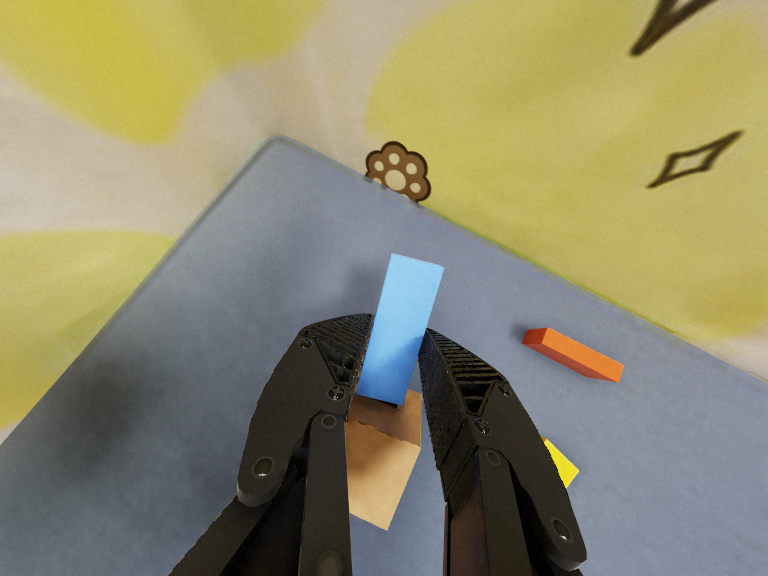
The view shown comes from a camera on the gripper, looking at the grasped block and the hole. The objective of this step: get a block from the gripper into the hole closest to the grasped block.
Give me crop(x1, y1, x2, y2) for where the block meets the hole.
crop(260, 230, 520, 490)
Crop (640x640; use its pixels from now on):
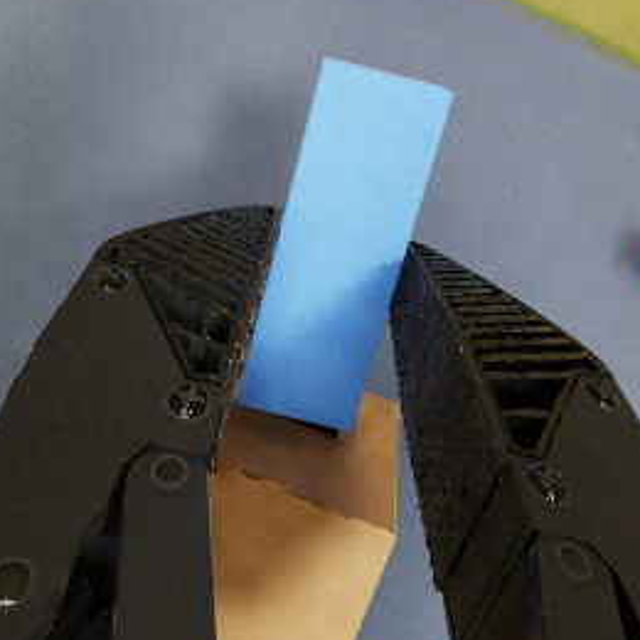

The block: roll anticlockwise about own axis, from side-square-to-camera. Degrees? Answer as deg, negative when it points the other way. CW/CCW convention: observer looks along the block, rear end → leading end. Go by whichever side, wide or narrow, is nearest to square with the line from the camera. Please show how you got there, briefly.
Across its leading end, its midline runs from (239, 386) to (350, 414)
Square to the camera, that would run from (240, 383) to (350, 419)
So it's rolled about 6° anticlockwise
Final answer: 6

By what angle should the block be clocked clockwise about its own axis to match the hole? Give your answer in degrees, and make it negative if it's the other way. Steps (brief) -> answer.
Across its leading end, its midline runs from (239, 386) to (350, 414)
Matched to the hole, that would run from (240, 382) to (350, 419)
So it's rolled about 8° anticlockwise
Final answer: 8

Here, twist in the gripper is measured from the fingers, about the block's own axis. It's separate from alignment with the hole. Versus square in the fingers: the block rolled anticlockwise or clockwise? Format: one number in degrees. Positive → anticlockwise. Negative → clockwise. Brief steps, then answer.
Across its leading end, its midline runs from (239, 386) to (350, 414)
Square in the fingers, that would run from (238, 388) to (350, 413)
So it's rolled about 2° clockwise
Final answer: -2

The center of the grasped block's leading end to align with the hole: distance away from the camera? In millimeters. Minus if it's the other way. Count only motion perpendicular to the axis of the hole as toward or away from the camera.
7.4

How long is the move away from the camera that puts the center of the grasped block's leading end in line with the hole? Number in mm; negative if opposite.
7.4
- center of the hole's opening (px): (292, 399)
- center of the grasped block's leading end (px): (294, 400)
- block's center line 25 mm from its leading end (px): (319, 310)
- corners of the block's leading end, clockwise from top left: (243, 370), (349, 397), (351, 434), (234, 405)
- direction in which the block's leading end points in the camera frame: [-0.24, 0.95, 0.19]
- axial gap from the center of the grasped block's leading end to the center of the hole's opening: 5.1 mm
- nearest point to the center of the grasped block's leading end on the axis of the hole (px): (298, 383)
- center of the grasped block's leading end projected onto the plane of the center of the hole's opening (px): (288, 418)
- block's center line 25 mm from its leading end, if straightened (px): (325, 312)
